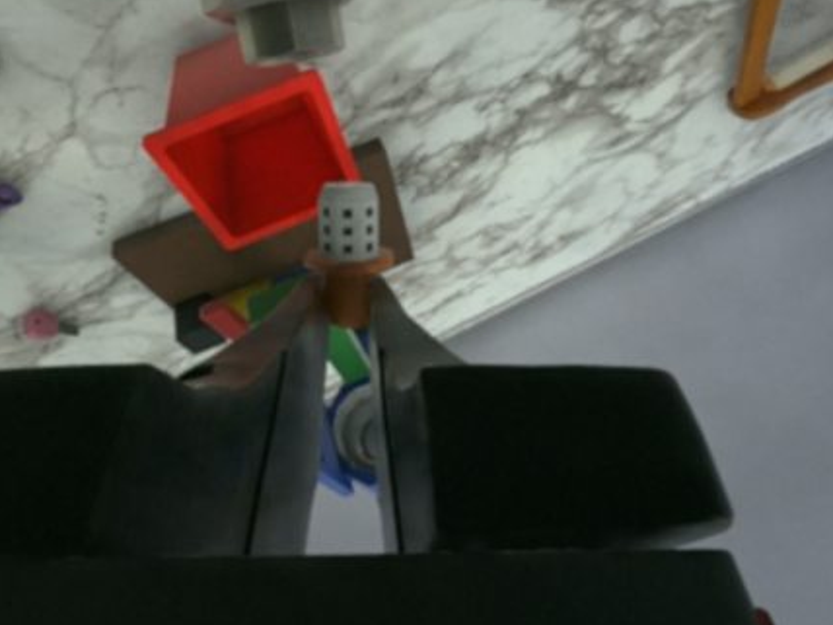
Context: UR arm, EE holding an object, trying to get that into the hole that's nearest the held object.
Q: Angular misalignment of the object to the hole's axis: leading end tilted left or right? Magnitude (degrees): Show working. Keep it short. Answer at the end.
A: Leading end at (348, 185)
30 mm back along its center line: (349, 284)
If it were straight, that would be at (366, 279)
The difference has a component of 17.6 px left
At about 3.29 px/mm, that's 17.6 / 3.29 = 5.3 mm
Its rear end leans asin(5.3 / 30) = 10° that way, so its leading end points right
=> right, 10°

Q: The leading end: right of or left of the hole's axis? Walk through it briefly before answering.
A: Leading end at (348, 185), hole at (297, 58)
Gap along the axis ≈ 36.4 mm
Pushed straight in, it lands at (323, 53)
Its miss has a component of 26.9 px right
Scale that way ≈ 3.71 px/mm
Offset = 26.9 / 3.71 = 7.3 mm
=> right
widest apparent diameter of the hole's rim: 70 px
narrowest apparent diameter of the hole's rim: 5 px
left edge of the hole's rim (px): (262, 64)
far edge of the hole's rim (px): (298, 61)
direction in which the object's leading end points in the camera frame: [0.00, -0.98, -0.20]
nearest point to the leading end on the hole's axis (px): (323, 187)
